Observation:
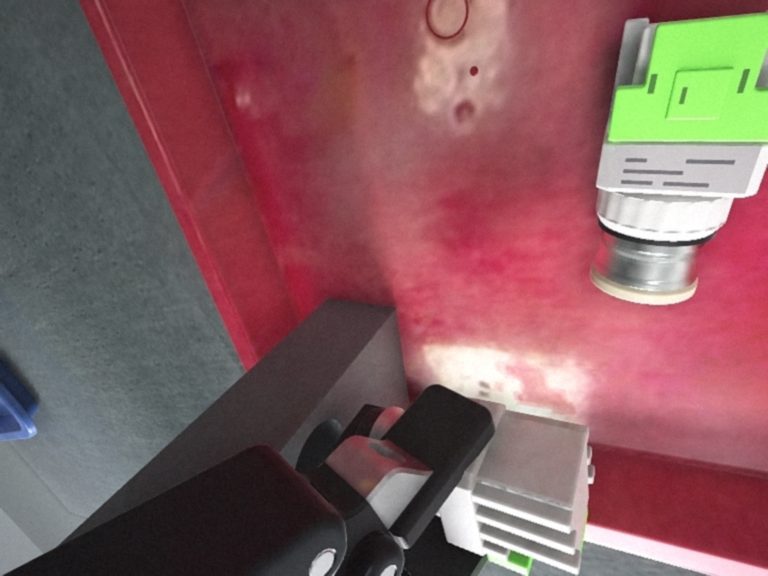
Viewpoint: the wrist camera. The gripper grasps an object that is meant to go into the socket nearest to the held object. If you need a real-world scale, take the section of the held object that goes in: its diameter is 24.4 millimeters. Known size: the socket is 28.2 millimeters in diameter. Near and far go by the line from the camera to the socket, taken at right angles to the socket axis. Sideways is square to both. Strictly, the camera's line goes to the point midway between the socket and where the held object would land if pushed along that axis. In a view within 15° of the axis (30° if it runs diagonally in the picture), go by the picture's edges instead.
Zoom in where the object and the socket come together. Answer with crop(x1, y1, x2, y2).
crop(200, 106, 670, 576)
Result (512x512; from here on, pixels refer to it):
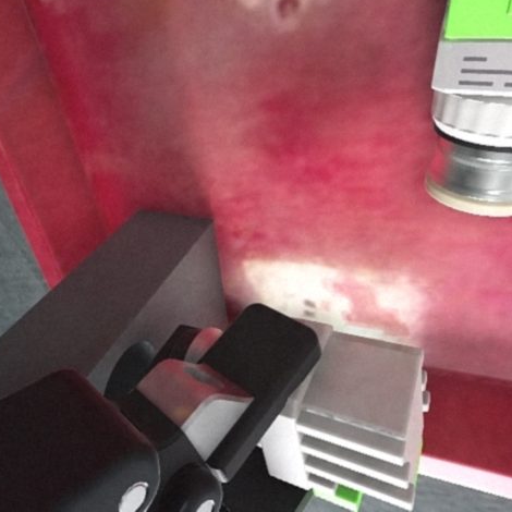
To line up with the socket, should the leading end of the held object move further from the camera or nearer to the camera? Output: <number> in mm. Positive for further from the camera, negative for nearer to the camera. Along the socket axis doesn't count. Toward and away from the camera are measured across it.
-2
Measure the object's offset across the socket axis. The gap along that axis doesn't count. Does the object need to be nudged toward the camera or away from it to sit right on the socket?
Toward it
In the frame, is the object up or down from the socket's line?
It's up from the line in the frame.
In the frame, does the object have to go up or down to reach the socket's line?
It has to go down in the frame.
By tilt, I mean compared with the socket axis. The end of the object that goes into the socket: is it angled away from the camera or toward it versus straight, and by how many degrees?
Away from the camera, 7°
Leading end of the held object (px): [165, 358]
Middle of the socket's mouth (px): [131, 387]
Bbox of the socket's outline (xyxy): [101, 341, 156, 437]
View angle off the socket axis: 61°
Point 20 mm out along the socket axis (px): [188, 408]
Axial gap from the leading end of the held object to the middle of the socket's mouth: 7 mm
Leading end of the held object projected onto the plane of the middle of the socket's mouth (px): [146, 352]
